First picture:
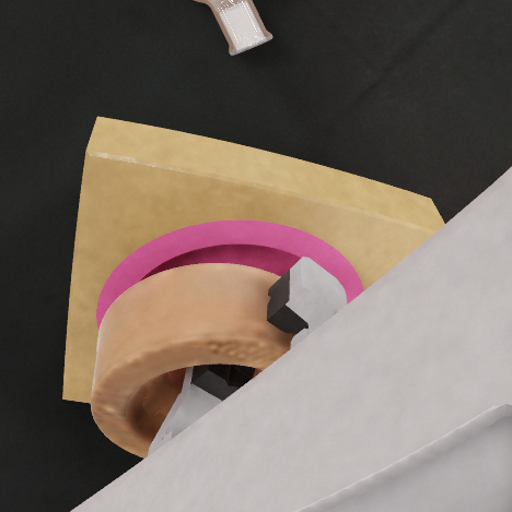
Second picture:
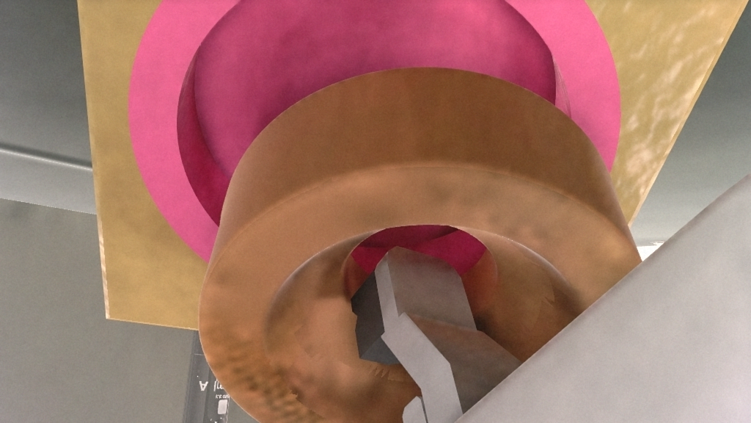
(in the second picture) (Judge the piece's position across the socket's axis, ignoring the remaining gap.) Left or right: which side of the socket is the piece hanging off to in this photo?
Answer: right
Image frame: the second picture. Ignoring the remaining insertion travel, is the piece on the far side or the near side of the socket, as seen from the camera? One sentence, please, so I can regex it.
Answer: It is on the far side.
